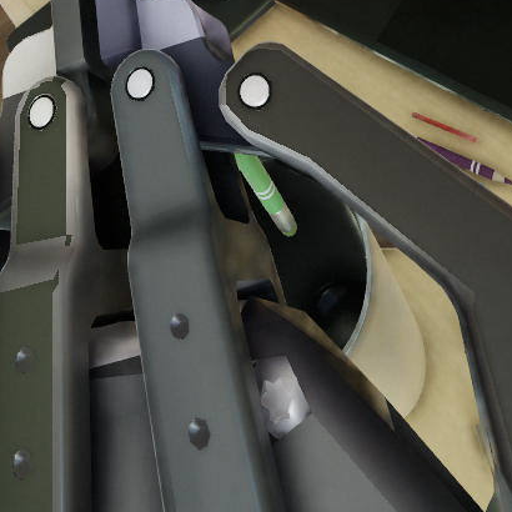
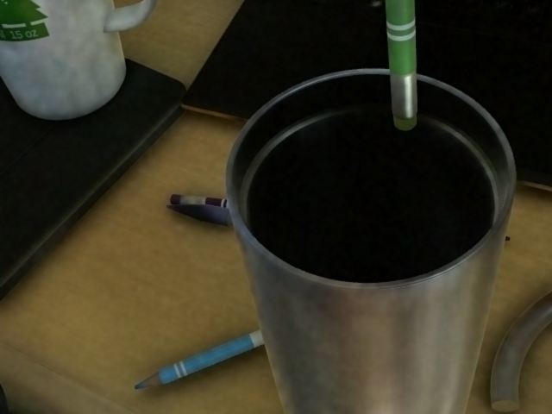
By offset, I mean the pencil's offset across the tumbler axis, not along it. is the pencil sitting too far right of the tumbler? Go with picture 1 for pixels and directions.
yes
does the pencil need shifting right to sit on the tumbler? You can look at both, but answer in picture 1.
no
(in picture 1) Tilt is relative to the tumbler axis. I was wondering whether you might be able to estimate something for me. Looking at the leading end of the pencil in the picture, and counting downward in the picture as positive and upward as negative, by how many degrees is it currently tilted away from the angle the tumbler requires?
+7°
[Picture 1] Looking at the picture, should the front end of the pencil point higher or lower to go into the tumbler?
higher
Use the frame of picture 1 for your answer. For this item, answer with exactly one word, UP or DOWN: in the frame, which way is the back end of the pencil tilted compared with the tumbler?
UP
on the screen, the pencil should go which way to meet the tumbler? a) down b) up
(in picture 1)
a
